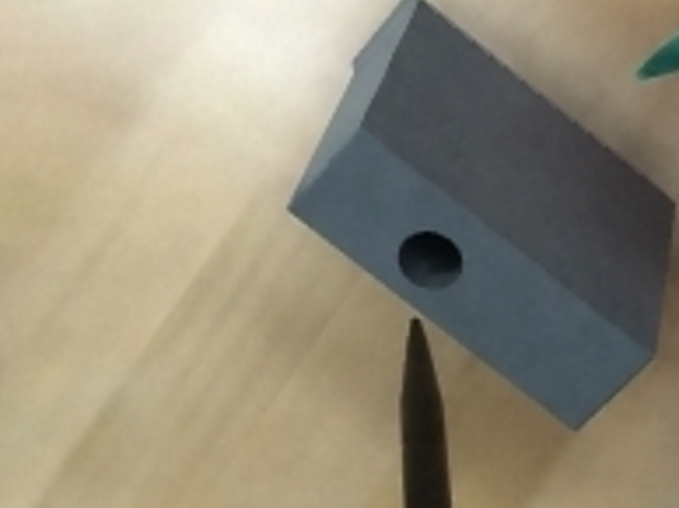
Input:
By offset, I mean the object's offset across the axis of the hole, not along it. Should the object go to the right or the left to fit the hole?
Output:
It should go to the left.

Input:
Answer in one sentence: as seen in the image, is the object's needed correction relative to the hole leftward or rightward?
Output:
Its needed correction is leftward.

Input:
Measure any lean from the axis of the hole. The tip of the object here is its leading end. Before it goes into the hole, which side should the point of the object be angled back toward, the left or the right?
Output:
It should be angled back toward the right.

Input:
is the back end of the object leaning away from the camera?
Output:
no

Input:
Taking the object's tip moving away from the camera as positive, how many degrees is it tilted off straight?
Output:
4°

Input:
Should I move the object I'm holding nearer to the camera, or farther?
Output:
I should move it farther.

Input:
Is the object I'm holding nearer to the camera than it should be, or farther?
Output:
It's nearer than it should be.
